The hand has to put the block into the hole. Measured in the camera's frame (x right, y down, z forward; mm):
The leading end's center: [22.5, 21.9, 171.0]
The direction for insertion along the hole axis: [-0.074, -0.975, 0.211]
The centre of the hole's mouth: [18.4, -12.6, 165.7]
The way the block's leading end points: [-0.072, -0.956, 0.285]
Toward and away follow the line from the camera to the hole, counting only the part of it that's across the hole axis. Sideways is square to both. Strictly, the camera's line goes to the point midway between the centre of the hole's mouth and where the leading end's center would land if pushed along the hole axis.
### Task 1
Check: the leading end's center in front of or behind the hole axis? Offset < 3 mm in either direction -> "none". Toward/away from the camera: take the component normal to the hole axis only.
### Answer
behind
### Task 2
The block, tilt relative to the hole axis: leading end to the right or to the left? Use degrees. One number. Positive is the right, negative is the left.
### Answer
0
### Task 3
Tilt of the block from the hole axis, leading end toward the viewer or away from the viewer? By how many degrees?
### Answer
4 degrees away
